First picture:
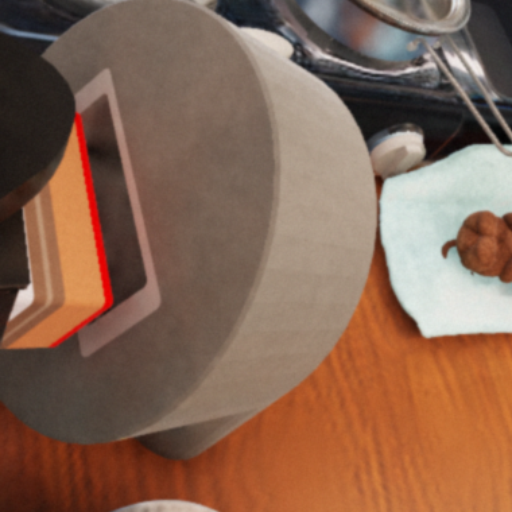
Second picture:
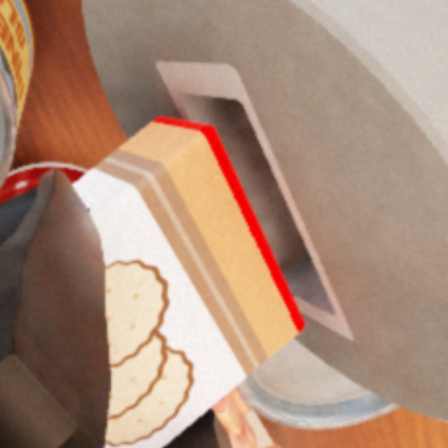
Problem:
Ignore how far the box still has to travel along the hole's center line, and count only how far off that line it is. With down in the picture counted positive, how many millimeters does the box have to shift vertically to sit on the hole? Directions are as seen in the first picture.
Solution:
-5 mm
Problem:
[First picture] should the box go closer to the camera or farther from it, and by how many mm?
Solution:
closer to the camera, 3 mm
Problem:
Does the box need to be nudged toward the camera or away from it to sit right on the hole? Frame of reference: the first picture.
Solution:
Toward it
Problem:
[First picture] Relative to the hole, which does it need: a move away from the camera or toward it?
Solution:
toward
